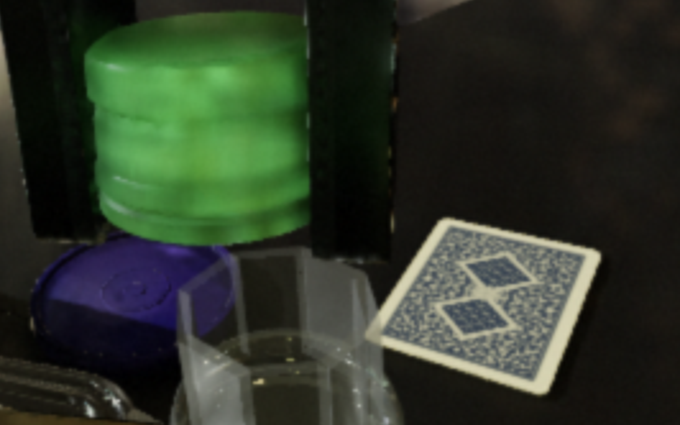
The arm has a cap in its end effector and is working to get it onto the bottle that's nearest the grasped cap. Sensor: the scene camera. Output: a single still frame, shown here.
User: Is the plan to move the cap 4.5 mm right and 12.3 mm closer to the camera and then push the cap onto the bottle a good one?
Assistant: No. Tilt the cap's upper end 3° left and 9° closer to the camera, pivoting on its leading end. Then make that move, and guide it straight on.
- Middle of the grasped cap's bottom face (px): (215, 194)
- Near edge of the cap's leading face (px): (219, 246)
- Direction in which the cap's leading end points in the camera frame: [0.09, 0.94, 0.34]
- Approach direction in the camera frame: [0.15, 0.87, 0.47]
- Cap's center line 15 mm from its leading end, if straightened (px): (200, 66)
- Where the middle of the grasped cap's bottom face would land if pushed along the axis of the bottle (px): (221, 237)
